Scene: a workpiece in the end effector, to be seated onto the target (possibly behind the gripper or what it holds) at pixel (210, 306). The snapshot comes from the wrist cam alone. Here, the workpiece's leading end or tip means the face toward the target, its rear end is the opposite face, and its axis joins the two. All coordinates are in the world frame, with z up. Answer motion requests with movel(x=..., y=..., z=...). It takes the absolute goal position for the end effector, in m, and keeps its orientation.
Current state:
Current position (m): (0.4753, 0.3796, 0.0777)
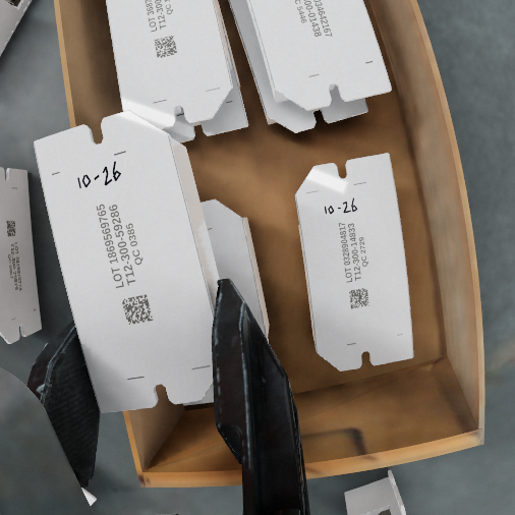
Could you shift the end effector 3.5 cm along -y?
movel(x=0.4753, y=0.3446, z=0.0777)
